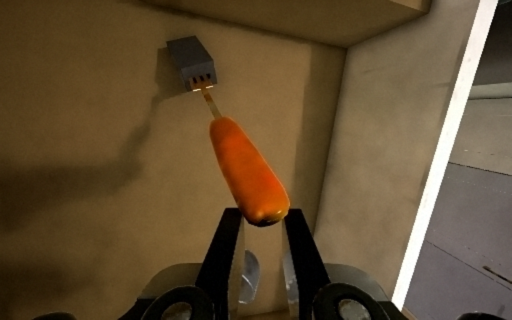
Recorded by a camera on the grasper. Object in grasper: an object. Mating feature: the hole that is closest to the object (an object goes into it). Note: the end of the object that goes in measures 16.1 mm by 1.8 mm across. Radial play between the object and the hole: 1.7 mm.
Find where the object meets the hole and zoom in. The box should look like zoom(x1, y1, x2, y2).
zoom(130, 40, 240, 150)
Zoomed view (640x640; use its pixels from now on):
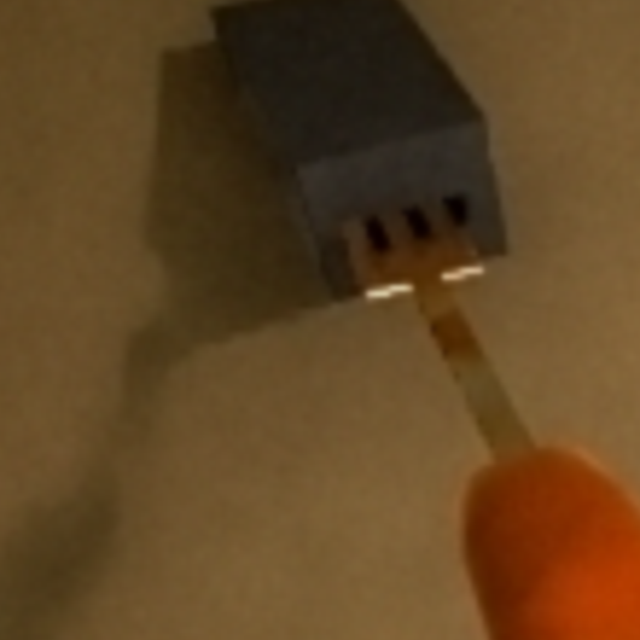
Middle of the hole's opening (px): (409, 225)
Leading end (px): (389, 213)
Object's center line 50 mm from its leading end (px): (465, 347)
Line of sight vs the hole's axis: 33°
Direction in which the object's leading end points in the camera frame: [-0.38, -0.60, 0.70]
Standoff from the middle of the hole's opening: 12.8 mm
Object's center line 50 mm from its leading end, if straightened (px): (513, 419)
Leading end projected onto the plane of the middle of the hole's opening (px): (364, 169)
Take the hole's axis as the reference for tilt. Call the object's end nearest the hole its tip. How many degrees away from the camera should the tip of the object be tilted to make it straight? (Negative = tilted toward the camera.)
-14°
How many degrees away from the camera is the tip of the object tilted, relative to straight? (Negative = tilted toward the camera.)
14°
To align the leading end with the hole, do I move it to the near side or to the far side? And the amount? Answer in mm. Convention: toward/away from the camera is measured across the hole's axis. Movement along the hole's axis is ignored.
Far side, 11.5 mm
